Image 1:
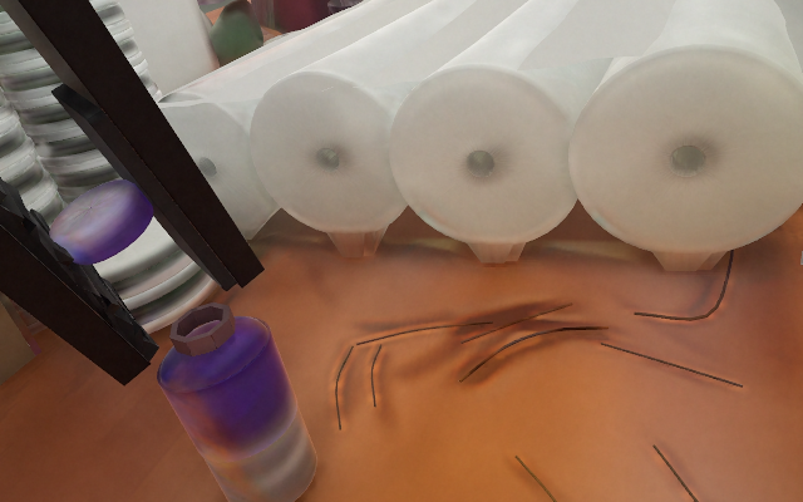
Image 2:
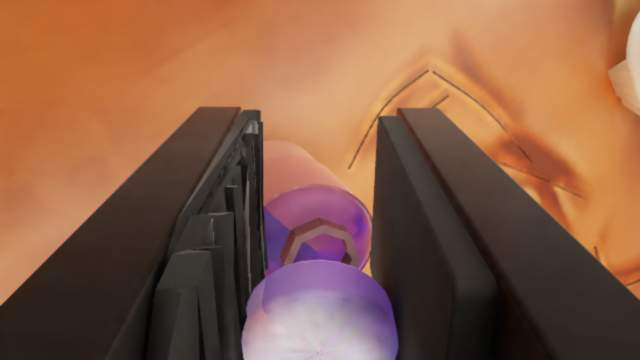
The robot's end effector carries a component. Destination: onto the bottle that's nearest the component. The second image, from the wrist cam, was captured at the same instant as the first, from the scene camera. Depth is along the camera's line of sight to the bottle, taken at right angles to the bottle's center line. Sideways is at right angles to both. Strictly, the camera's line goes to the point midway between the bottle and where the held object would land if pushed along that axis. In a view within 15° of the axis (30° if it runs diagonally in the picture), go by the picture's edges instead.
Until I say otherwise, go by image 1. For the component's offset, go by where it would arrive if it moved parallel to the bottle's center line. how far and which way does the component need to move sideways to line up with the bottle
7 mm right
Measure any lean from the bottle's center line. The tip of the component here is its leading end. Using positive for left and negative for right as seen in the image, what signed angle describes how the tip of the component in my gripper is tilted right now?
-12°
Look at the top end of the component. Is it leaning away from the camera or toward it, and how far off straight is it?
Toward the camera, 9 degrees
